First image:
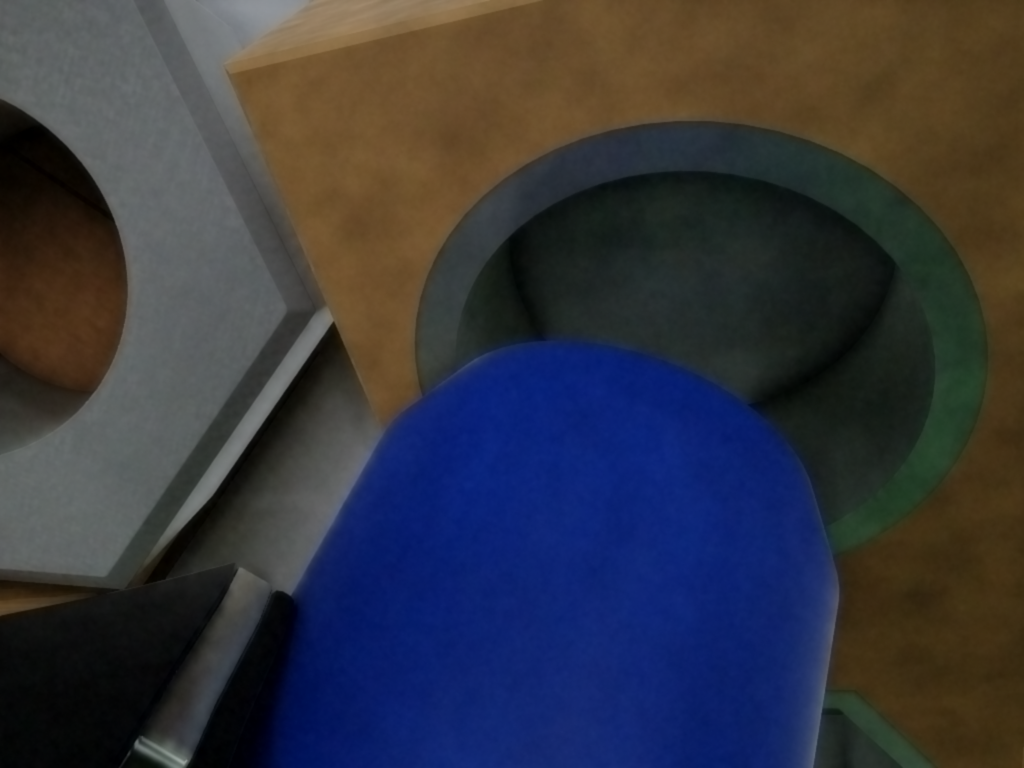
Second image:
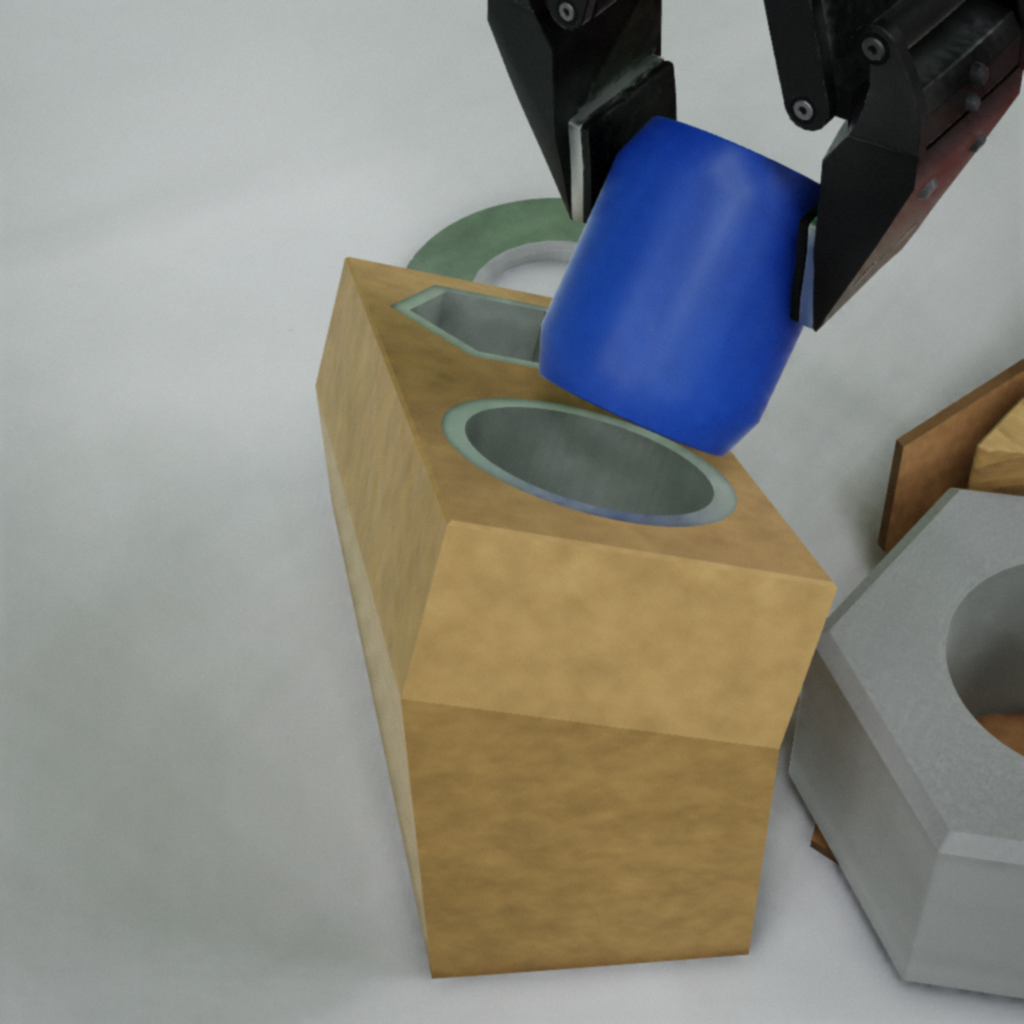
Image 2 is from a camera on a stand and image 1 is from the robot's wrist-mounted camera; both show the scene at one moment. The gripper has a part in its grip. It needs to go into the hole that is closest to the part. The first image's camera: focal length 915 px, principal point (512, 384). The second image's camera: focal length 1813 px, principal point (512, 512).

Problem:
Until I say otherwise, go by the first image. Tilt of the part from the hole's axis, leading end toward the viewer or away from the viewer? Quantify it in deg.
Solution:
toward, 13°
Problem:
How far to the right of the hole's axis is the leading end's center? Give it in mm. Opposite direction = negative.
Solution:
-5
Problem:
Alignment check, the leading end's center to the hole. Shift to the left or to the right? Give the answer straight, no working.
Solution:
right
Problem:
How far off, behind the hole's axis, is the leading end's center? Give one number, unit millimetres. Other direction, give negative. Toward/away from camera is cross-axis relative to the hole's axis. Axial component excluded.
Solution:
5
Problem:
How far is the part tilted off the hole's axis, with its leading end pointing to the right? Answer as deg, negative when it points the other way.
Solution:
9
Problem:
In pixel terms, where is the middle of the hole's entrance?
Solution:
(681, 390)
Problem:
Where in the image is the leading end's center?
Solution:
(616, 476)
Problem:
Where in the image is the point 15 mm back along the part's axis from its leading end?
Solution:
(566, 617)
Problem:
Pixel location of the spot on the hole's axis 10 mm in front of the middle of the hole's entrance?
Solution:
(674, 458)
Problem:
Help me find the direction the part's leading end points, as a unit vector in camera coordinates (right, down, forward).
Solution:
[0.35, -0.72, 0.60]
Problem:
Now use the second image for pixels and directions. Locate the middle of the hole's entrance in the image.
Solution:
(590, 458)
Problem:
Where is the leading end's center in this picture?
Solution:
(630, 414)
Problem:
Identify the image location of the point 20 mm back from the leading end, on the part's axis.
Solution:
(678, 309)
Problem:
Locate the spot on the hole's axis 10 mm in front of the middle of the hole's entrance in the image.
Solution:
(605, 405)
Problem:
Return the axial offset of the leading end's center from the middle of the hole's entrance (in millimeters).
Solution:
8 mm
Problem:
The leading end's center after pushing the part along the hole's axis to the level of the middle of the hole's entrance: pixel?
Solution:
(618, 456)
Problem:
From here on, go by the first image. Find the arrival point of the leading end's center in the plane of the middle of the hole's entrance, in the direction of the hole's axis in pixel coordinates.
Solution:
(625, 421)
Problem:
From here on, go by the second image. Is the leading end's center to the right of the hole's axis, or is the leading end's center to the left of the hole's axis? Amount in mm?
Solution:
right, 5 mm
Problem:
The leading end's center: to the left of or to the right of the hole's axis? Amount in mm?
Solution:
right, 5 mm
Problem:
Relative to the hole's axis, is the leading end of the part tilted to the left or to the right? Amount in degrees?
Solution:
left, 8°
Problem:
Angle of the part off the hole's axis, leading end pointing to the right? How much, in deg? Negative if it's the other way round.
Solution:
-8
